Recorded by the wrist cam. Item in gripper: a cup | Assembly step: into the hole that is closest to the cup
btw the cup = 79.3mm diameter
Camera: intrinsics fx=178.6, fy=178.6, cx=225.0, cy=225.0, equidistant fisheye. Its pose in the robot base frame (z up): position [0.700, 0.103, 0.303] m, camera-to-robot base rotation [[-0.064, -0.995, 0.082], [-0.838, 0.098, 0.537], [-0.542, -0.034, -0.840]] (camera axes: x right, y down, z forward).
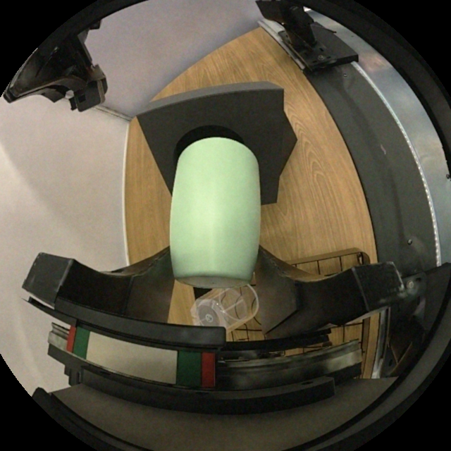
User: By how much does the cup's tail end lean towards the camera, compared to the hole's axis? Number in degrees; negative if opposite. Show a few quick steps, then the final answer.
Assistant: If it were straight, the cup would be seen about 36° from end-on
It's seen about 44° from end-on
Its tail end leans 44 - 36 = 8° farther from the camera, so its leading end points closer to the camera
So: -8

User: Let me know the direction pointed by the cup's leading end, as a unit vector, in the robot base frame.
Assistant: [0.91, 0.16, -0.38]

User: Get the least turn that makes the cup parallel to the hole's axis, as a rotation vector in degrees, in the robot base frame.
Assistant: [3, 4, 9]

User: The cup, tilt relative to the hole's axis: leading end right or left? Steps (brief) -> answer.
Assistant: Leading end at (217, 171)
50 mm back along its center line: (215, 214)
If it were straight, that would be at (222, 208)
The difference has a component of 7.3 px left
At about 1.27 px/mm, that's 7.3 / 1.27 = 5.7 mm
Its tail end leans asin(5.7 / 50) = 7° that way, so its leading end points right
So: right

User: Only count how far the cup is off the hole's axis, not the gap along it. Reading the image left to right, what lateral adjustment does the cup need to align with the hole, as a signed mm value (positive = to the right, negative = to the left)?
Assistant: -5.7 mm

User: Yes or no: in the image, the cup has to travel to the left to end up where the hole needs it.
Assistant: Yes

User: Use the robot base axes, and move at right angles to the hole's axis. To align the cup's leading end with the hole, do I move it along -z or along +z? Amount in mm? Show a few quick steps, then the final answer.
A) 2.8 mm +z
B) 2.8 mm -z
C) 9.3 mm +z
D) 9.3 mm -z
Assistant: Move right ≈ -5.7 mm, along [0.04, -0.83, -0.56]
Move farther from the camera ≈ 0.6 mm, along [-0.53, 0.46, -0.71]
z: -5.7 × -0.56 + 0.6 × -0.71 = 2.8 mm
So: A

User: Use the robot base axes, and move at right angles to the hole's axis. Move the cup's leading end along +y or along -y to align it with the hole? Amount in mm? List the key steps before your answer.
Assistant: Move right ≈ -5.7 mm, along [0.04, -0.83, -0.56]
Move farther from the camera ≈ 0.6 mm, along [-0.53, 0.46, -0.71]
y: -5.7 × -0.83 + 0.6 × 0.46 = 5.0 mm
So: 5.0 mm +y

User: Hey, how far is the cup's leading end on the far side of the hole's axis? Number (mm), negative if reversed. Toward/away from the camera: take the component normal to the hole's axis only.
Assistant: -0.6

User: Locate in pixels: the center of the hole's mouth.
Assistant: (211, 160)

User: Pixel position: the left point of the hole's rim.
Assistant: (173, 165)

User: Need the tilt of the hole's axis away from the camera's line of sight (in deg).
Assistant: 32

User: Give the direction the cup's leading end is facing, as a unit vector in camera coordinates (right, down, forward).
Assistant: [0.01, -0.88, 0.48]

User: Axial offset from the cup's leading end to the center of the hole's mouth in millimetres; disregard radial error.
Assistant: 20.8 mm

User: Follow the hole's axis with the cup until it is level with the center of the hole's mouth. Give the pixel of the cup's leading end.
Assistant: (216, 159)
